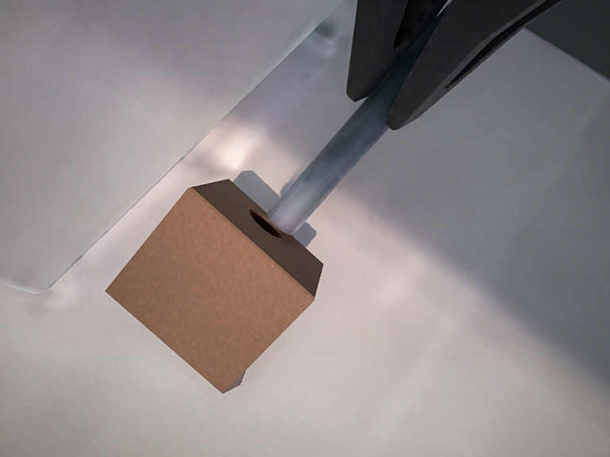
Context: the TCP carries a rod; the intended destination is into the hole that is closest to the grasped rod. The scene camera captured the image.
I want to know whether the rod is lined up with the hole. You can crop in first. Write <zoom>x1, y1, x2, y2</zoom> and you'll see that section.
<zoom>220, 150, 360, 290</zoom>
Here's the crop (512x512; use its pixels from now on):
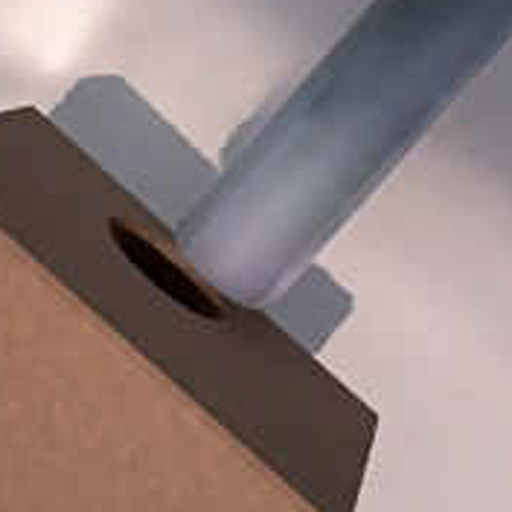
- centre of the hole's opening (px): [168, 267]
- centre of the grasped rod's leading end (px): [217, 272]
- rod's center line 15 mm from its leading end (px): [338, 136]
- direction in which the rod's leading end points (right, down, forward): [-0.65, 0.72, 0.24]
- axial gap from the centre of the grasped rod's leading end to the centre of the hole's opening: 1 mm
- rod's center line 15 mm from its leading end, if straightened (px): [339, 137]
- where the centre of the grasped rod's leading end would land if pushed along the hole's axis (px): [208, 282]
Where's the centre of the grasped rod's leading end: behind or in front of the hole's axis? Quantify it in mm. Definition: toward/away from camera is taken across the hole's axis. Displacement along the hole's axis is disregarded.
5 mm behind
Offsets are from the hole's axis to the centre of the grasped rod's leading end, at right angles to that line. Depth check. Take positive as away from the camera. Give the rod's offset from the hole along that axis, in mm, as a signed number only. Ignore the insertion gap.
+5
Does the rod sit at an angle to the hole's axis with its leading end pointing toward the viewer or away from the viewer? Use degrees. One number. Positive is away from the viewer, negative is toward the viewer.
1.5
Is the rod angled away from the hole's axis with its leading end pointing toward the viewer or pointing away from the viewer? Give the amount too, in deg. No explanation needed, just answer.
1.5° away
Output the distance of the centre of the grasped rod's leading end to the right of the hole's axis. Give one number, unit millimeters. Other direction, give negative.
3
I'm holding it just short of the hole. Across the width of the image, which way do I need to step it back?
To the left.
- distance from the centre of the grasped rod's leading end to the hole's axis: 6 mm
